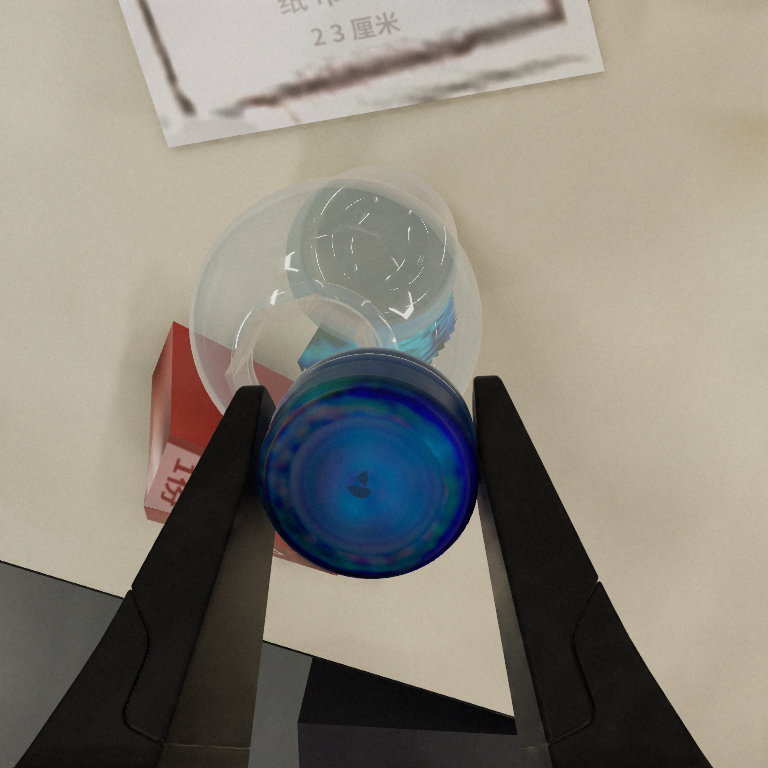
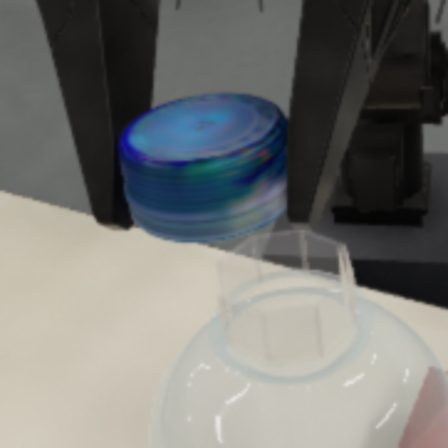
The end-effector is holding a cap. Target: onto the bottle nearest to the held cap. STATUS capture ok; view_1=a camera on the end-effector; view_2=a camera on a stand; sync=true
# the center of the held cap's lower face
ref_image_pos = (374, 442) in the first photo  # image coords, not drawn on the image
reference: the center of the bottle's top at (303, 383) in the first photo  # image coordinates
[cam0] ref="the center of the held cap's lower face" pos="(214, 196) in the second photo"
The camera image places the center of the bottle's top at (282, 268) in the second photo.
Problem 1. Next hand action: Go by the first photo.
Shift the cap 14.6 mm left. Then push it straight on.

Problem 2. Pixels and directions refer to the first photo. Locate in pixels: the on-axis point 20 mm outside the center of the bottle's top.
(279, 426)

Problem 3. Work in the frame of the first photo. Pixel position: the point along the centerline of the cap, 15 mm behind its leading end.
(366, 485)

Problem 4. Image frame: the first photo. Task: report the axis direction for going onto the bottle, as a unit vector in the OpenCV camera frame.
[0.07, -0.32, 0.95]

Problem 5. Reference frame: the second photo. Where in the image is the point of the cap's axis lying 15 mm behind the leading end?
(202, 127)

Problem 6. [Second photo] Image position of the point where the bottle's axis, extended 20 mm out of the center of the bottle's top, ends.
(270, 178)

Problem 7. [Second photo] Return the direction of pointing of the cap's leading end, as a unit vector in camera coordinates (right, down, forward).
[0.12, 0.89, 0.45]

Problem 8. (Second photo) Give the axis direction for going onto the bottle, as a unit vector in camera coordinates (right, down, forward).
[0.11, 0.88, 0.46]

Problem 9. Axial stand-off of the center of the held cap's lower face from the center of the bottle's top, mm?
12.3 mm

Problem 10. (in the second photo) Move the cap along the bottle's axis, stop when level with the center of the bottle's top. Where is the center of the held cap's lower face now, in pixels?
(222, 248)

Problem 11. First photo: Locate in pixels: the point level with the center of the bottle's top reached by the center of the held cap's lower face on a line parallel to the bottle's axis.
(379, 415)
